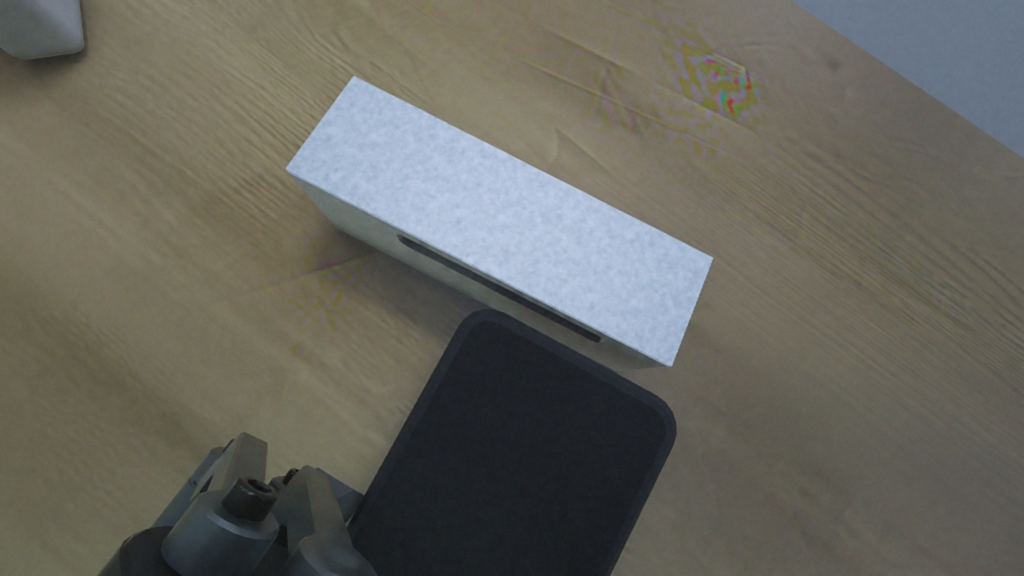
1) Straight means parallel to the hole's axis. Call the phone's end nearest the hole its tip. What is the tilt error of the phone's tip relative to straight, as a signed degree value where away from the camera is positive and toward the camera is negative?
-8.8°
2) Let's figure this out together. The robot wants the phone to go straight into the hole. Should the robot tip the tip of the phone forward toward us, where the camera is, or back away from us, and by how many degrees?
Back away from us, 8.8 degrees.
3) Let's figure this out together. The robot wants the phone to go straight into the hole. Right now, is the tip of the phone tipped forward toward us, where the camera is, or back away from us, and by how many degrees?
Forward toward us, 8.8 degrees.
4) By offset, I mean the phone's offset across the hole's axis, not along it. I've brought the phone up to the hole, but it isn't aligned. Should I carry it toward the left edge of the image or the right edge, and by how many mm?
The left edge, 34.8 mm
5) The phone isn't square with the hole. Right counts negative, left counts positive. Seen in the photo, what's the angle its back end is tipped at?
2.2°
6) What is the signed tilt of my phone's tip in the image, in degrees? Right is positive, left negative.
2.2°
